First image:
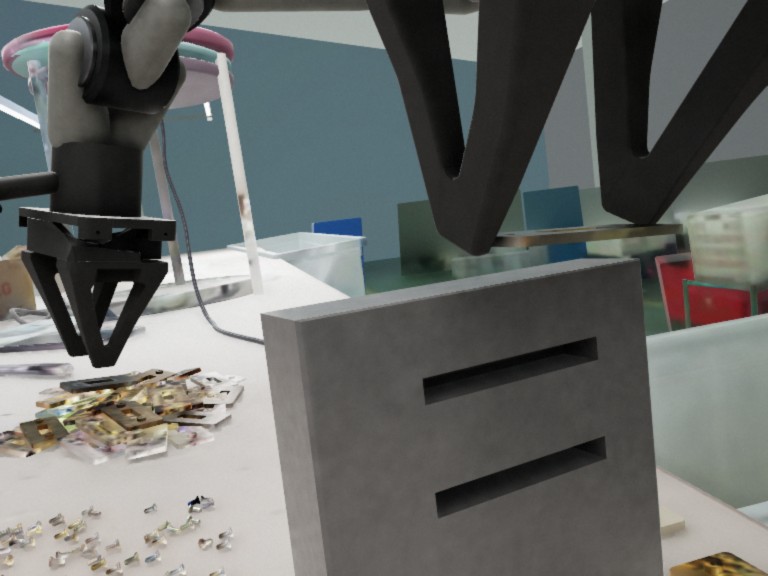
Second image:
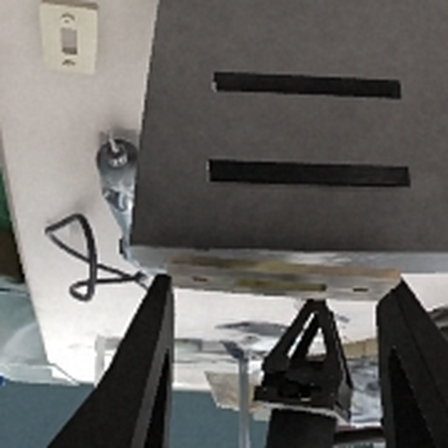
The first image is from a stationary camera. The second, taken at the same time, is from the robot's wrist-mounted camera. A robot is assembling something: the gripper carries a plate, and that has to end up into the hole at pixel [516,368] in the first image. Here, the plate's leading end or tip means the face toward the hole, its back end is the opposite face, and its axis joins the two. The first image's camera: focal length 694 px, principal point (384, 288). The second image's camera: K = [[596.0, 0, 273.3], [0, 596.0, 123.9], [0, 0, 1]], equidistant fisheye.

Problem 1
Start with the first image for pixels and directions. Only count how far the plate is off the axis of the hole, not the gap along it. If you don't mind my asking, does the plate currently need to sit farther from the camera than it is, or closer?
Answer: closer
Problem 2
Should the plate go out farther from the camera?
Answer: No
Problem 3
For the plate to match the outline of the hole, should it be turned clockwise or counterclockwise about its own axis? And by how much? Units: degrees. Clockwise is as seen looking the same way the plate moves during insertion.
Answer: 3 degrees counterclockwise
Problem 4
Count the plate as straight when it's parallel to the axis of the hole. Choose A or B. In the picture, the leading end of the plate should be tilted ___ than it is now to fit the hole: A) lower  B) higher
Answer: A
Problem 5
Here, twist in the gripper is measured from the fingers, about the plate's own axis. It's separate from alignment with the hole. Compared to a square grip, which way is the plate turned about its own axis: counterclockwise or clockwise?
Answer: Clockwise
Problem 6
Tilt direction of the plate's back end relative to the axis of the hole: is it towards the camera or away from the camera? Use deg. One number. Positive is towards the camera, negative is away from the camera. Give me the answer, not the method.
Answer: -1
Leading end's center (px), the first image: (539, 234)
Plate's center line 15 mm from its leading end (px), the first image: (589, 234)
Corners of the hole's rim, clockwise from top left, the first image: (422, 378), (596, 336), (598, 359), (425, 405)
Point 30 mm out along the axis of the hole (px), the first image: (618, 390)
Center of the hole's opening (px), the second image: (310, 174)
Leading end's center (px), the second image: (277, 292)
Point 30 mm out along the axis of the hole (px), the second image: (329, 116)
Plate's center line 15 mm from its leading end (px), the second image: (282, 275)
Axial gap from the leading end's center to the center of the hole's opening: 2.5 mm
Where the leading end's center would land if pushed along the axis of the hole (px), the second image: (276, 294)
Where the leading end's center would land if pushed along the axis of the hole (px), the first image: (532, 234)
